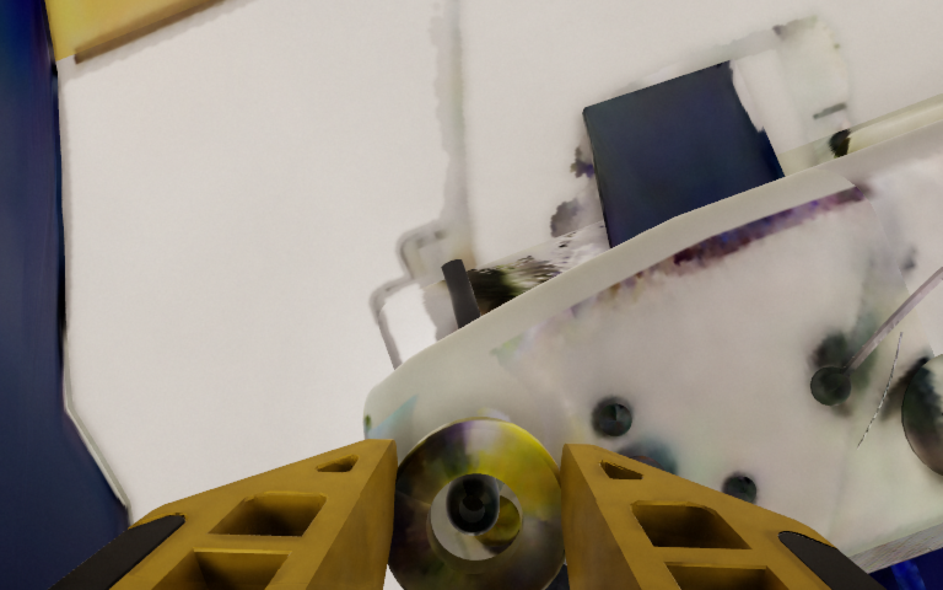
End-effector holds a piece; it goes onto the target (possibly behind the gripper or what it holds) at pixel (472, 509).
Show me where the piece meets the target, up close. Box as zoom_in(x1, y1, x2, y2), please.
zoom_in(400, 320, 670, 590)
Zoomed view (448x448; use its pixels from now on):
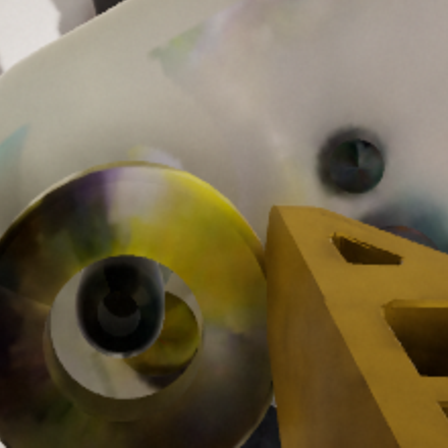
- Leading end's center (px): (122, 317)
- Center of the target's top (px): (119, 314)
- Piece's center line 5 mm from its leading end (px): (121, 335)
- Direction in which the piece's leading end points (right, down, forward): [0.03, 0.04, 1.00]
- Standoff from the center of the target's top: 4.8 mm
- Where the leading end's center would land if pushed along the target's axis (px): (124, 301)
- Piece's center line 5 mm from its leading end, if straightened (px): (121, 335)
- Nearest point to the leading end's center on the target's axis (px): (118, 330)
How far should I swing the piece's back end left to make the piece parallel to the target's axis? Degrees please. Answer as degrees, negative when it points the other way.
0.7
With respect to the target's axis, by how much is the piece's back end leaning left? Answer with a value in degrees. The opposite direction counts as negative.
-0.7
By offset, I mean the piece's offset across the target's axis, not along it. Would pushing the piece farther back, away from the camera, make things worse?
No
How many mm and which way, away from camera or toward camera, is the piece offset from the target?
1.6 mm toward the camera.
